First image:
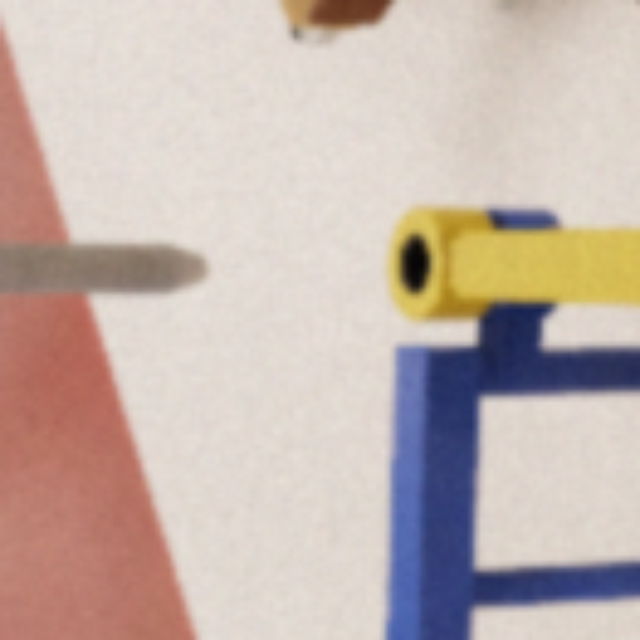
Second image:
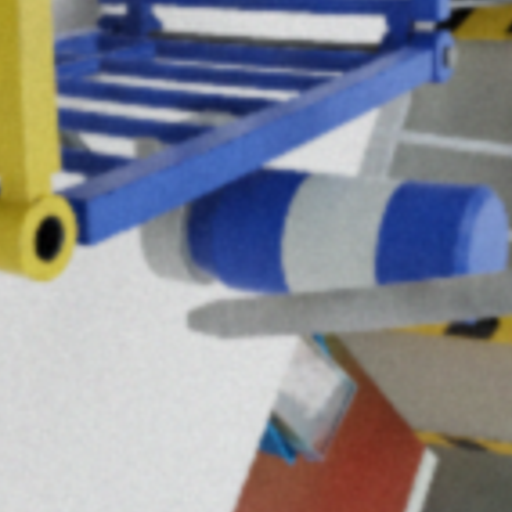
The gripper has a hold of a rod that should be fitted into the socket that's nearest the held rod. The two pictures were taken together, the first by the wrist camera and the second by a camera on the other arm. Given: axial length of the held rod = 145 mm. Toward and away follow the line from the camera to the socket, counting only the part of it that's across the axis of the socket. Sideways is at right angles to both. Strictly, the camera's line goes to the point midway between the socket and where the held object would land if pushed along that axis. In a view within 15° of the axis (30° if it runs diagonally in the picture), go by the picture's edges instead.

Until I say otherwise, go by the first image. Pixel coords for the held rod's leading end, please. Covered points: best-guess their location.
(199, 269)
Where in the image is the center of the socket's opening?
(414, 264)
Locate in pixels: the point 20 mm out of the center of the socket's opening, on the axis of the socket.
(266, 265)
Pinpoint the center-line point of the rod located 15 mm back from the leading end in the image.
(99, 268)
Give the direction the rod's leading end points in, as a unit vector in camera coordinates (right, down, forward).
[0.86, -0.06, 0.51]
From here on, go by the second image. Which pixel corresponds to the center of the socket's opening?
(49, 238)
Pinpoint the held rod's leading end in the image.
(193, 320)
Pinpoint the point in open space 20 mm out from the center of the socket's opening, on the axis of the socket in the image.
(160, 260)
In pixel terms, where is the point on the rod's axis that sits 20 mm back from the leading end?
(314, 312)
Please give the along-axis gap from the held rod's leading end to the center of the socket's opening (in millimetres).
24.7 mm
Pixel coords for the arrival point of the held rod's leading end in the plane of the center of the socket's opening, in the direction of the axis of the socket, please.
(56, 290)
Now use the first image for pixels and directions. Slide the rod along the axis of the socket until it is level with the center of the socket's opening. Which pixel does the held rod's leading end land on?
(378, 268)
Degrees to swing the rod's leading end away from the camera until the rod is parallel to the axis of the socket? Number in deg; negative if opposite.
-13.2
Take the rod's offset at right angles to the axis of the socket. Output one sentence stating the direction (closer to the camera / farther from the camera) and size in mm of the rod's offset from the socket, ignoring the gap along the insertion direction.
The rod is 8.9 mm farther from the camera.
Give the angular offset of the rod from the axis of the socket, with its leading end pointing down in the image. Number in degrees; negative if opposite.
0.6
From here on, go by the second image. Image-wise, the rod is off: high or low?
Low
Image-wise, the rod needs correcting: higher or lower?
Higher
